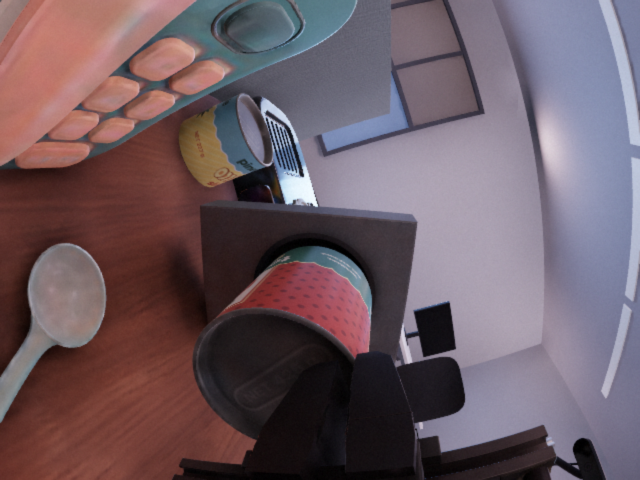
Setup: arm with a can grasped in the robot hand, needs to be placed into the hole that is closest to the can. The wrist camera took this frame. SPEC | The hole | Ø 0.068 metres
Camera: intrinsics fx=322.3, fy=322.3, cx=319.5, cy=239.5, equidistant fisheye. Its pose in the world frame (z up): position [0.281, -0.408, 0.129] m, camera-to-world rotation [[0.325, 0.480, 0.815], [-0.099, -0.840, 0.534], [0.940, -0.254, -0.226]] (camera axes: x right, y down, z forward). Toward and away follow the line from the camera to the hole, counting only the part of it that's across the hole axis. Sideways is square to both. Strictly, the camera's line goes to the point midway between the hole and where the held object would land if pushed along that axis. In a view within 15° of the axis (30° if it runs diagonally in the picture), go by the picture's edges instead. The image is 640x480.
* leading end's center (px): [315, 300]
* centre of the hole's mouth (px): [312, 294]
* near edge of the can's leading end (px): [336, 250]
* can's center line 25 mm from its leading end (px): [305, 320]
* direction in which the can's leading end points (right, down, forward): [0.17, -0.23, 0.96]
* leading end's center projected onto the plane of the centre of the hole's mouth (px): [316, 296]
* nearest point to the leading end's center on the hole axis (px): [310, 297]
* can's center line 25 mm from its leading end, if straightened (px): [306, 320]
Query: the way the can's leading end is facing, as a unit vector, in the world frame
[0.72, 0.69, 0.00]
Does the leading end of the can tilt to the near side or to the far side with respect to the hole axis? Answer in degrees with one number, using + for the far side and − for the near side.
1
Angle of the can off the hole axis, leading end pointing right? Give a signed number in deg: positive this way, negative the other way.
1
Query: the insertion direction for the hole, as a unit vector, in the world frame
[0.71, 0.70, 0.00]
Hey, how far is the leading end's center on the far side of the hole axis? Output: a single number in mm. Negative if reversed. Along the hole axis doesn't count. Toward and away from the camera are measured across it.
0.5
